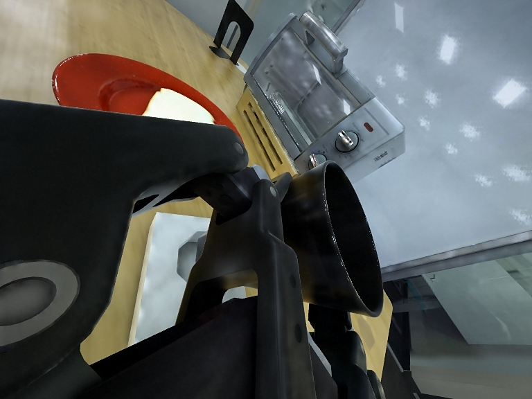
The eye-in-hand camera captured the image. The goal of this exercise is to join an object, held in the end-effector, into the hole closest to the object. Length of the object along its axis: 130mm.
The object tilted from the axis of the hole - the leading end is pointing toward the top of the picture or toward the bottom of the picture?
Up
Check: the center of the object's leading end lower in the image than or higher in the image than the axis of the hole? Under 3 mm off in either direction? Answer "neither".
Higher
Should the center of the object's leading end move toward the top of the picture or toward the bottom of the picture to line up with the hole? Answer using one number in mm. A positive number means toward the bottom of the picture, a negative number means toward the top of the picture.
+6
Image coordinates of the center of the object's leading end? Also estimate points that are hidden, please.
(219, 250)
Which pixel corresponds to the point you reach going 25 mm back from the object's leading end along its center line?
(234, 248)
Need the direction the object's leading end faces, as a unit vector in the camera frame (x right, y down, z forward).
[-0.74, 0.29, 0.61]
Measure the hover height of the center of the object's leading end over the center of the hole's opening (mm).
9
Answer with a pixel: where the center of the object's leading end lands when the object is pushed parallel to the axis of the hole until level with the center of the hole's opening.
(216, 253)
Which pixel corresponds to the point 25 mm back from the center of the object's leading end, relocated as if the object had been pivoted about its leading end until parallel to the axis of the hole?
(231, 242)
